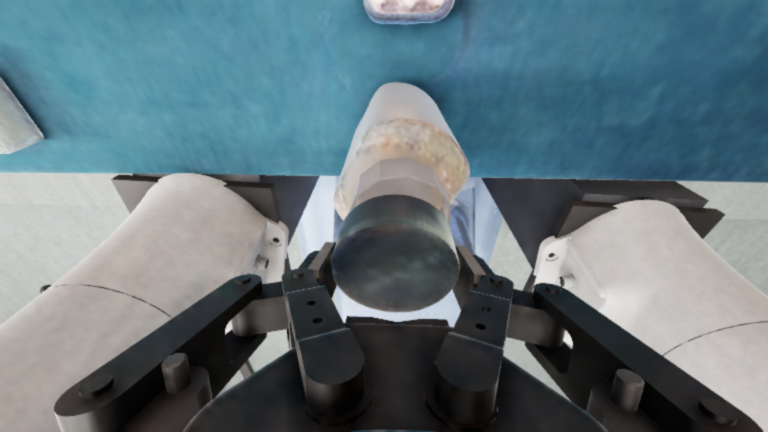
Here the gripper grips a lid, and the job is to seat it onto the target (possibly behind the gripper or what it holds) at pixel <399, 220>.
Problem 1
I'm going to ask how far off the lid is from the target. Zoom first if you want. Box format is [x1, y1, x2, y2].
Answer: [320, 160, 500, 340]
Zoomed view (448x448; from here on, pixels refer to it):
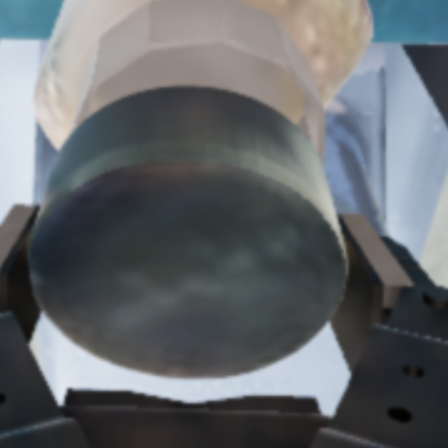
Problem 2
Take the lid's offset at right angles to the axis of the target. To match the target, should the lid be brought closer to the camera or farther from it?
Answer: Closer
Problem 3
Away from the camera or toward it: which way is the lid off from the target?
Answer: away
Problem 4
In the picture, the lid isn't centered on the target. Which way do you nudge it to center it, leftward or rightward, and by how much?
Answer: Rightward, 2.9 mm
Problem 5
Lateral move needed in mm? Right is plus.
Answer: 2.9 mm
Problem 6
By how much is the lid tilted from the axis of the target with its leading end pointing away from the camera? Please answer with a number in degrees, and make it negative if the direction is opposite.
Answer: -1
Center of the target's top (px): [199, 150]
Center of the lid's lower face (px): [187, 203]
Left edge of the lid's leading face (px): [50, 204]
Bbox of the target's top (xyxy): [73, 36, 325, 243]
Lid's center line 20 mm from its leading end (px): [186, 269]
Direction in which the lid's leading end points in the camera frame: [0.04, -0.58, 0.81]
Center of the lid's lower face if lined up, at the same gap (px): [199, 160]
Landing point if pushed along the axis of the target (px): [187, 192]
